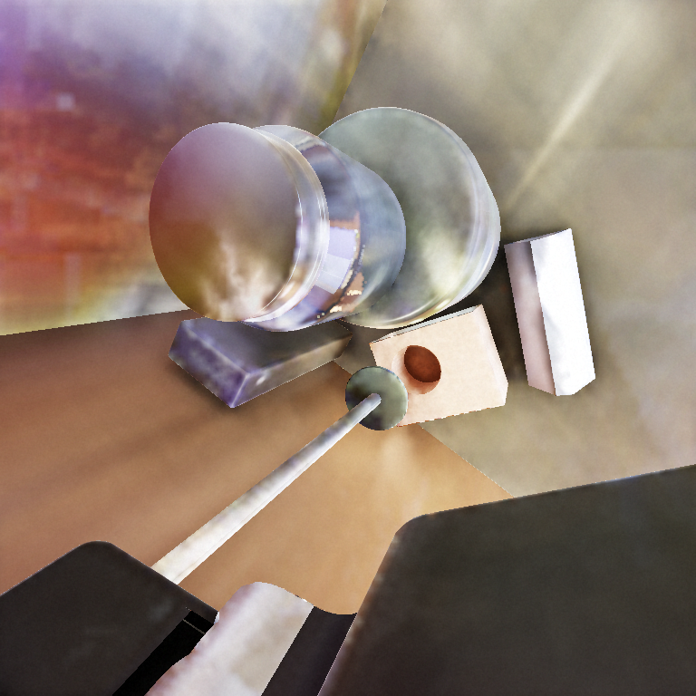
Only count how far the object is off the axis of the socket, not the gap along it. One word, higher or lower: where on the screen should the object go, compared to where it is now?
lower
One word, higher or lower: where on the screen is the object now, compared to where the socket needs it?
higher
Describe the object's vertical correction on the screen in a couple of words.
Move it down
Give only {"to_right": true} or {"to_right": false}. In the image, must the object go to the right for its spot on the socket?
{"to_right": false}
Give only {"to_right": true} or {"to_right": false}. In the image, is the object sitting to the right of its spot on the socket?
{"to_right": true}
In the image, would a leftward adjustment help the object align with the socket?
Yes
